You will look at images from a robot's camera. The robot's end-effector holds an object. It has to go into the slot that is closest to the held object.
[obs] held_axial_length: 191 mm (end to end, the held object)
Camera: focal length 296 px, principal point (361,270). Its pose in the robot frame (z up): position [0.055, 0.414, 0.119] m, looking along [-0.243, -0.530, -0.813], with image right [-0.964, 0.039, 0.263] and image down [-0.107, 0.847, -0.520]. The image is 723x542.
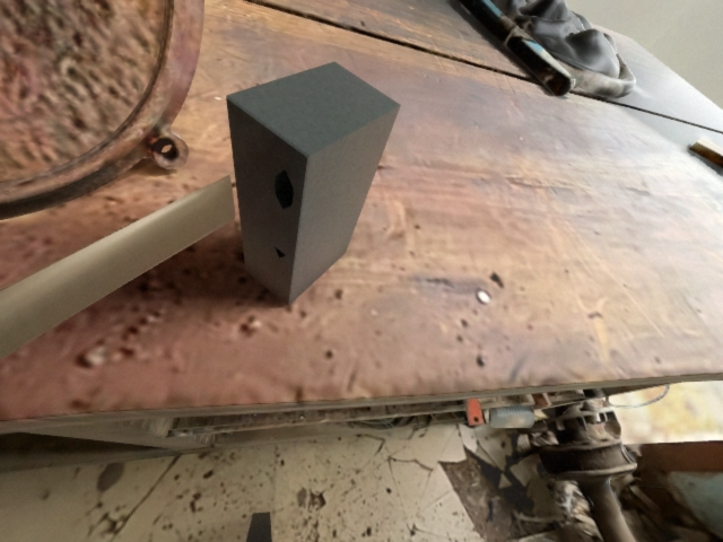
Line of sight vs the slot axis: 57.4°
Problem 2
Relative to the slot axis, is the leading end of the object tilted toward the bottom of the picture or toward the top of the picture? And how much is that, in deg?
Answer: 0.6° down
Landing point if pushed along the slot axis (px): (281,170)
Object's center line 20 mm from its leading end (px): (140,248)
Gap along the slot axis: 14.8 mm
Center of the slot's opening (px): (283,190)
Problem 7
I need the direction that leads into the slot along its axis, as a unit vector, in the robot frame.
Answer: [-0.63, -0.78, 0.00]
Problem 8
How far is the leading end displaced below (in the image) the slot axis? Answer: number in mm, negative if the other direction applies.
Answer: -4.3
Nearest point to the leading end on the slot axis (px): (238,218)
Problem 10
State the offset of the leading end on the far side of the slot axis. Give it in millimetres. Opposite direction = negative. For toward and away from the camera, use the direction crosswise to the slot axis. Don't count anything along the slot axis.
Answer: -4.0
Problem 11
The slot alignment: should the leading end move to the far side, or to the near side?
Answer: Far side
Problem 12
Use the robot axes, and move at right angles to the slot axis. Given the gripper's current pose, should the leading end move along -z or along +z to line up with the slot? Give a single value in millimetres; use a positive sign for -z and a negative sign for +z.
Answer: 5.8
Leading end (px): (232,198)
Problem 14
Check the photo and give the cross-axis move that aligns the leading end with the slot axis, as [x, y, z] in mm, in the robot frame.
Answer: [-0.8, 0.7, -5.8]
